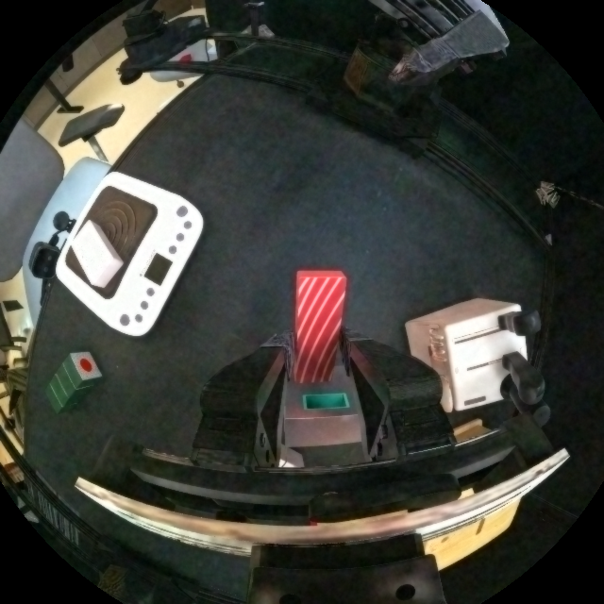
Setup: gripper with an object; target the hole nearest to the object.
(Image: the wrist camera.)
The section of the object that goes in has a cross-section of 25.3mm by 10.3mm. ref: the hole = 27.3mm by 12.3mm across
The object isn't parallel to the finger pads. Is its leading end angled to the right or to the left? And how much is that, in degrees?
left, 5°

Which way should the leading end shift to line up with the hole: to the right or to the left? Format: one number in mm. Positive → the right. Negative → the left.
11.0

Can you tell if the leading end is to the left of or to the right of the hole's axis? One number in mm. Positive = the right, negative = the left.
-11.0

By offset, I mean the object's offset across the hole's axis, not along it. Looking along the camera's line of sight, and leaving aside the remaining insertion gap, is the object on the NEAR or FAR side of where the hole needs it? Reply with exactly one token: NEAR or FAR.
FAR

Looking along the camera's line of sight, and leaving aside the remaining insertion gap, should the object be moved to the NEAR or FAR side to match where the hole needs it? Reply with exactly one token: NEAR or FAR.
NEAR

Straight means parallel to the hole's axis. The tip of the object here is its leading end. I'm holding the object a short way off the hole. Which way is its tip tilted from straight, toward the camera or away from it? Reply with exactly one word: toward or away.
away

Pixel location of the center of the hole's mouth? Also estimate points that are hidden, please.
[325, 401]

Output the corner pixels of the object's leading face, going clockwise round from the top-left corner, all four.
[293, 373], [329, 371], [332, 381], [295, 383]

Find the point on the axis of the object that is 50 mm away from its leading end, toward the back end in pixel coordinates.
[318, 315]

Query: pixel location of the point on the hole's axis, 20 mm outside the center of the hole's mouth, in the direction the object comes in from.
[329, 380]

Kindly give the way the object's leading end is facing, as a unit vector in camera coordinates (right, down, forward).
[-0.04, 0.89, 0.46]

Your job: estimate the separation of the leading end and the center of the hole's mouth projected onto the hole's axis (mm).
13.7 mm

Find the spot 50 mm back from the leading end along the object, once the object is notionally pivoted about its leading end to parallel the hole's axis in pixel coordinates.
[318, 313]
